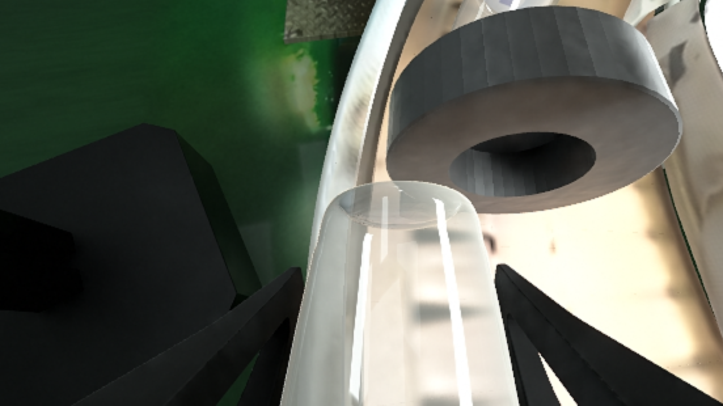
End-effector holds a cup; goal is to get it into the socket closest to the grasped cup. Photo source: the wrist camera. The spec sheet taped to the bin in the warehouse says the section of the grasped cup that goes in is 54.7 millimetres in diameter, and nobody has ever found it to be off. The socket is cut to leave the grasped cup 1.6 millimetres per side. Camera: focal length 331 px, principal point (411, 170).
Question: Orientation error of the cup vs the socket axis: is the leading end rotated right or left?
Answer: Left

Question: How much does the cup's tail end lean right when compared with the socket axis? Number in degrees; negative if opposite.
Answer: 2

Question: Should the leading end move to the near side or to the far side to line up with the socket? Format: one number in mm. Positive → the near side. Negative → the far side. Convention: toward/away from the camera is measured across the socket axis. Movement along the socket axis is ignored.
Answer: -26.6

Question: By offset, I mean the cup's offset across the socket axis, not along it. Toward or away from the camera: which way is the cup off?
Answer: Toward the camera

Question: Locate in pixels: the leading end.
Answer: (400, 206)

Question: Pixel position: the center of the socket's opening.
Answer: (518, 170)

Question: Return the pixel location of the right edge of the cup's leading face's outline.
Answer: (470, 201)

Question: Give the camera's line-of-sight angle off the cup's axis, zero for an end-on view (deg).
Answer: 70

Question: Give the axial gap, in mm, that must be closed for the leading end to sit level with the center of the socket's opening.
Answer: 24.0 mm

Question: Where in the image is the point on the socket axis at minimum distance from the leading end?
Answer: (526, 226)

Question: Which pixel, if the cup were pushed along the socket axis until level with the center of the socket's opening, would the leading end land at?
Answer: (403, 145)

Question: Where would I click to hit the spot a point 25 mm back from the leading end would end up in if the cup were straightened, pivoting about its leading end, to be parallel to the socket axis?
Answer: (398, 284)
